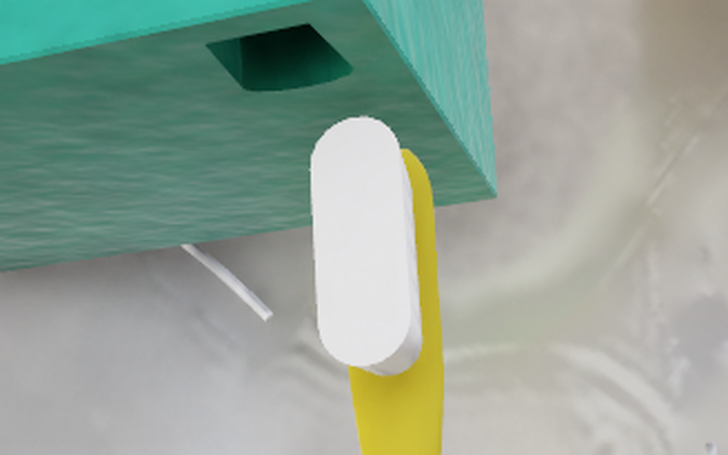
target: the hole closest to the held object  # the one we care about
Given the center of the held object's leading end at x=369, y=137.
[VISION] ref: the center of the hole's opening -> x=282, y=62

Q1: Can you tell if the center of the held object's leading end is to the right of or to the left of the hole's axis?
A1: right

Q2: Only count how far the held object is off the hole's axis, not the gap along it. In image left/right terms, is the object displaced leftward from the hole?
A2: No

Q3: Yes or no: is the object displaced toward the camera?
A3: No

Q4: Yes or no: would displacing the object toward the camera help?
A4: Yes

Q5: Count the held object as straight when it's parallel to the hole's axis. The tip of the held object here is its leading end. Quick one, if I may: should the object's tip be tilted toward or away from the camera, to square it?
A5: Toward

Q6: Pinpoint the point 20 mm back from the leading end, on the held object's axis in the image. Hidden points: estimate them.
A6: x=379, y=295

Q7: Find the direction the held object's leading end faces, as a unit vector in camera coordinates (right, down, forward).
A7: [-0.06, -0.98, 0.21]

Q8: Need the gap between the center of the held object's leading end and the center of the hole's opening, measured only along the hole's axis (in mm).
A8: 9

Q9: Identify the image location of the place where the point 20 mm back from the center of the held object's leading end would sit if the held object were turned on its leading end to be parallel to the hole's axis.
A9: x=380, y=301

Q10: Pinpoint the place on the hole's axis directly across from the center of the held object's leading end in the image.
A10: x=286, y=132

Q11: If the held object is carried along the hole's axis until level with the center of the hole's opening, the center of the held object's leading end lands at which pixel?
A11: x=364, y=69

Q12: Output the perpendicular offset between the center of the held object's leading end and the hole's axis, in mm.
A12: 10
